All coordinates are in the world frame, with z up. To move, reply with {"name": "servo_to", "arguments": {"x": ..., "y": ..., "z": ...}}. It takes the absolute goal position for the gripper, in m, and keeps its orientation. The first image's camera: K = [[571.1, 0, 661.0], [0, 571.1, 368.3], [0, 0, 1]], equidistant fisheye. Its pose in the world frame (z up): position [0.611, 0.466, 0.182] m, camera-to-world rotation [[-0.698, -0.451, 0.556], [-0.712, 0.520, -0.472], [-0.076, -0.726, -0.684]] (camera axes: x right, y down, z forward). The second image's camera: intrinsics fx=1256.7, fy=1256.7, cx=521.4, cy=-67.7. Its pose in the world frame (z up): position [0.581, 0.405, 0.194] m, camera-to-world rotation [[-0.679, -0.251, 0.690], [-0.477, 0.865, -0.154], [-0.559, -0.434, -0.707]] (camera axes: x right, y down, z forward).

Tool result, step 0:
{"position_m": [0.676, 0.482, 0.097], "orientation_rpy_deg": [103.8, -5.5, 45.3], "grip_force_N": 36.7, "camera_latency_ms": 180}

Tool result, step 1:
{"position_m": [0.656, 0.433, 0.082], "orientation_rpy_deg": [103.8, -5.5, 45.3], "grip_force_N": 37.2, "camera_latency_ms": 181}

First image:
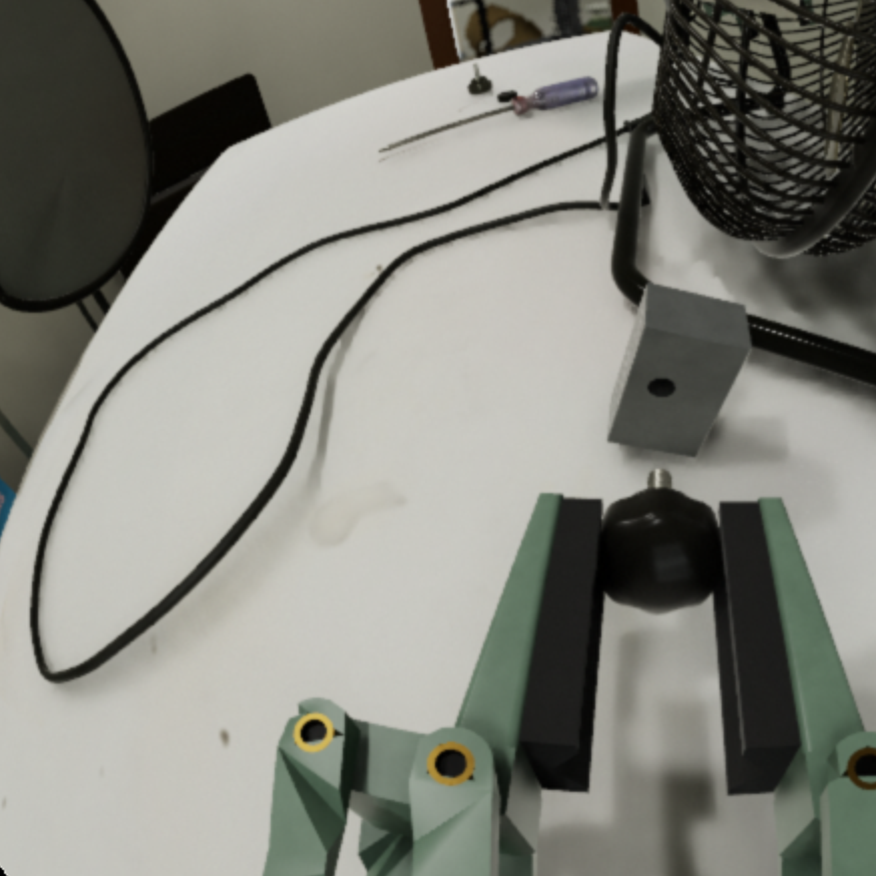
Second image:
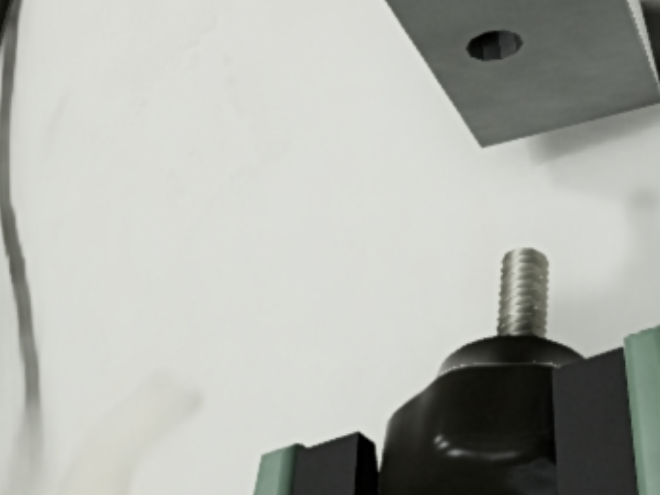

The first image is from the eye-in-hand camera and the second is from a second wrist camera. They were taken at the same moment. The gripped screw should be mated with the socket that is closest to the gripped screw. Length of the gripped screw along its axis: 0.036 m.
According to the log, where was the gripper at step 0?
[0.676, 0.482, 0.097]

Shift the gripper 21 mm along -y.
{"name": "servo_to", "arguments": {"x": 0.656, "y": 0.412, "z": 0.082}}
